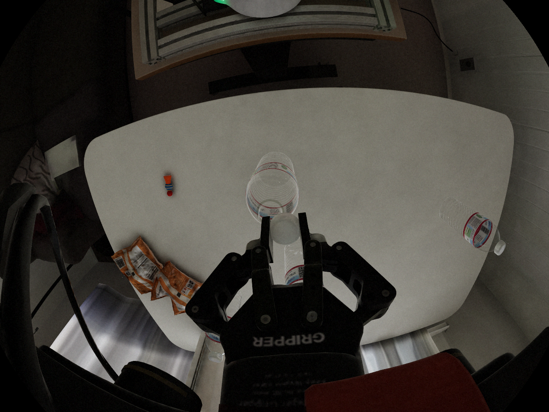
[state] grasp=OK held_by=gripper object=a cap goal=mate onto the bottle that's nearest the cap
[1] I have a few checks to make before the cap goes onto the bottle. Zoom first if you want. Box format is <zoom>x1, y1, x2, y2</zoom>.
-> <zoom>240, 160, 340, 260</zoom>
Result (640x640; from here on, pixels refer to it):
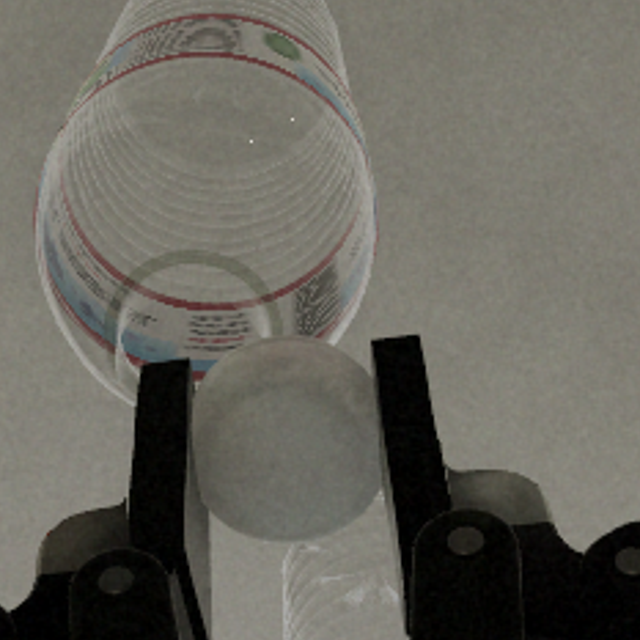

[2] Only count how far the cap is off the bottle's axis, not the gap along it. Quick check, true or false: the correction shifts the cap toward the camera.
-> True

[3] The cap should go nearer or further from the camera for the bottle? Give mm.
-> Nearer, 5.9 mm.

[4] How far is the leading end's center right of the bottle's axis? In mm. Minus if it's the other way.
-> 14.0

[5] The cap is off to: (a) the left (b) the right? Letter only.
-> b

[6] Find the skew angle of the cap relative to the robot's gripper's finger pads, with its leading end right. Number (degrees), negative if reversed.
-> -0.1

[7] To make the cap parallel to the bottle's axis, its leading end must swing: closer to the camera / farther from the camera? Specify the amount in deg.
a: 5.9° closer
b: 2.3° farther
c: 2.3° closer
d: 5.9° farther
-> a

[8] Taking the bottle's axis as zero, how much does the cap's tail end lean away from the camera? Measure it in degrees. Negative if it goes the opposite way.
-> -5.9

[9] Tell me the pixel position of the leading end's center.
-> (287, 427)

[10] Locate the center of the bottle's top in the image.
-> (191, 364)

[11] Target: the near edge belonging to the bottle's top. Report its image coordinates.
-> (190, 293)

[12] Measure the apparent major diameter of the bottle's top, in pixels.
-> 152 px

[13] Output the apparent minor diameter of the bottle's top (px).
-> 135 px

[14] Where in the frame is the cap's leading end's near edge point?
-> (289, 333)

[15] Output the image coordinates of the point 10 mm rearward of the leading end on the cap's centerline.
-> (288, 455)

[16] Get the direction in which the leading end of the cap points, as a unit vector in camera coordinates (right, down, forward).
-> [0.03, -0.29, 0.96]

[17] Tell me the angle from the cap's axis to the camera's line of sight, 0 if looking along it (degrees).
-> 22.7°

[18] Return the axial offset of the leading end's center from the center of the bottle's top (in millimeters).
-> 8.2 mm

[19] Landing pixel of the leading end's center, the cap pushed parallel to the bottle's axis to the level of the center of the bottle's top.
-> (285, 400)
